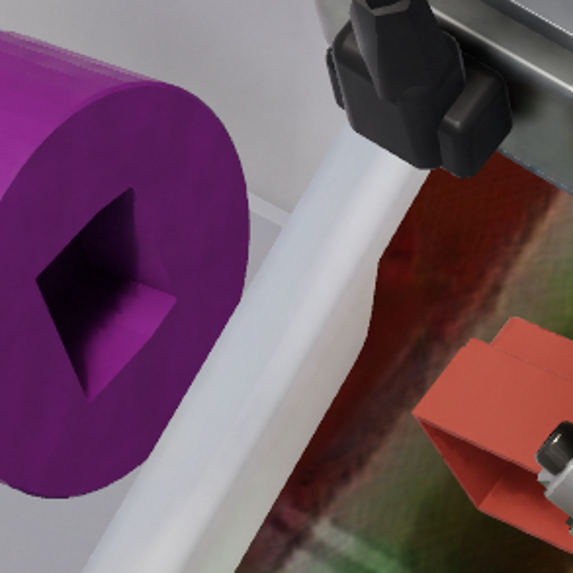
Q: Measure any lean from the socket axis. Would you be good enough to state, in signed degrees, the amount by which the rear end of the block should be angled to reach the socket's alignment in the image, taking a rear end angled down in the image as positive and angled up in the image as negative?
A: -3.2°
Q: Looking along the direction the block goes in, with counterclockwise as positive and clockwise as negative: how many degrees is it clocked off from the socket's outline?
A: 10.6°
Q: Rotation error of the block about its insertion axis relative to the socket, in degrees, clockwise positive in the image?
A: -10.6
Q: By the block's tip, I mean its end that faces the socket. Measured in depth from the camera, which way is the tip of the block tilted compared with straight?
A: Away from the camera
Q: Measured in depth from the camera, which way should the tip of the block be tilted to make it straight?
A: Toward the camera
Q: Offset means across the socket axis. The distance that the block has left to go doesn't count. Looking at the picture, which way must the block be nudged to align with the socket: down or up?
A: Down
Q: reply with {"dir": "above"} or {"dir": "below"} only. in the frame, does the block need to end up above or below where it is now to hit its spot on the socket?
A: {"dir": "below"}
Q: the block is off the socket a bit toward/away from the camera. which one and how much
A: away, 1.3 mm
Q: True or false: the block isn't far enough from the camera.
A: False
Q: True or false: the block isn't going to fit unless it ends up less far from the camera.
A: True
